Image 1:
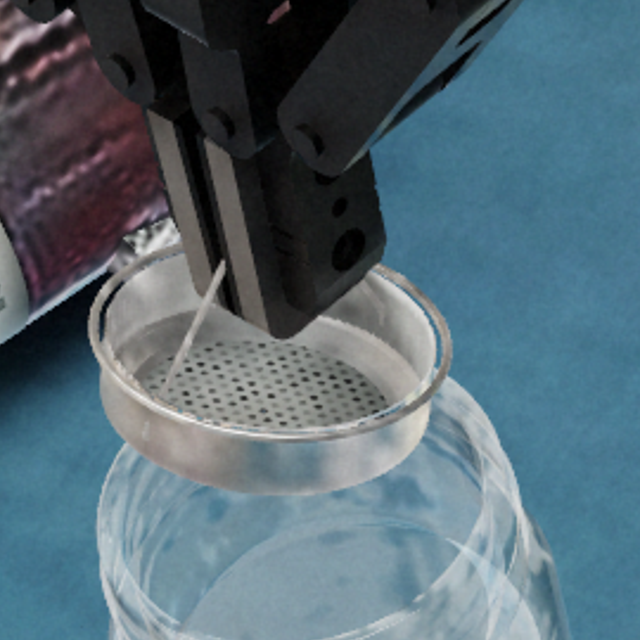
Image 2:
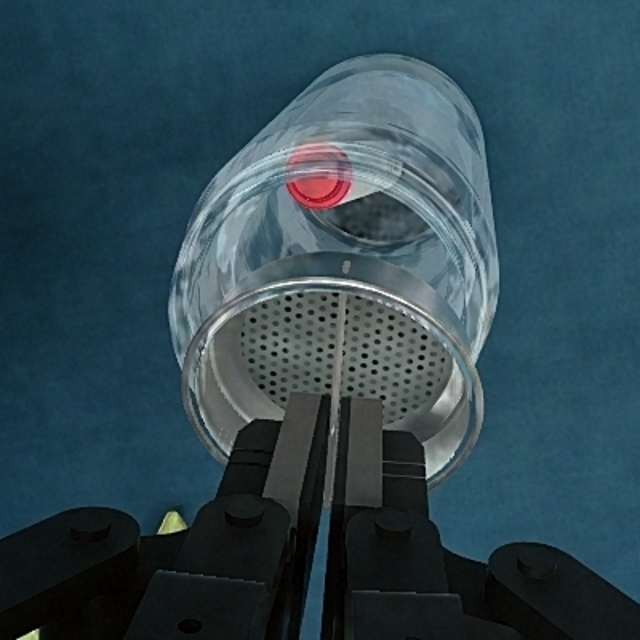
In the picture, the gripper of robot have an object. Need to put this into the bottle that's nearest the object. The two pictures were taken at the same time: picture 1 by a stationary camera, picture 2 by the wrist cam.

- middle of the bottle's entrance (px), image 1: [298, 495]
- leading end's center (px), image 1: [263, 413]
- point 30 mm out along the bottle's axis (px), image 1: [259, 356]
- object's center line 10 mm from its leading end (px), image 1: [269, 354]
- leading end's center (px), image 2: [342, 351]
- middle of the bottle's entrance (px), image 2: [324, 318]
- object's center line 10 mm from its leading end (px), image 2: [334, 388]
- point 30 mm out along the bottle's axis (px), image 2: [304, 374]
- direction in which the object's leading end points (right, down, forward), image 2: [0.07, -0.52, 0.85]
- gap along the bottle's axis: 13.7 mm
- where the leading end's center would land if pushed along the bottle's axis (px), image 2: [349, 327]
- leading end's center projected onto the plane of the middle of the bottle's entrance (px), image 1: [281, 476]
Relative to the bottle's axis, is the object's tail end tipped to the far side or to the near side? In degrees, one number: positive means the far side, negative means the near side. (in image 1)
11
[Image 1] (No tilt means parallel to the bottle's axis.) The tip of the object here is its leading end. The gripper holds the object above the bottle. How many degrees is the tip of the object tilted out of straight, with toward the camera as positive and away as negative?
+11°
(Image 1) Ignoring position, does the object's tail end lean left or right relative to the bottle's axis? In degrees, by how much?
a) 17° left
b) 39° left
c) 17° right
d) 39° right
c
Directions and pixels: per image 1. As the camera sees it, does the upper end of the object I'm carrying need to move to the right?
No
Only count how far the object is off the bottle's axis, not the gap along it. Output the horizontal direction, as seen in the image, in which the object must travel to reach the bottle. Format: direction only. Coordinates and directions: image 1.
right
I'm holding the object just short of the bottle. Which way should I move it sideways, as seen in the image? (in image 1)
Right.
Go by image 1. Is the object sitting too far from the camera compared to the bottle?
Yes
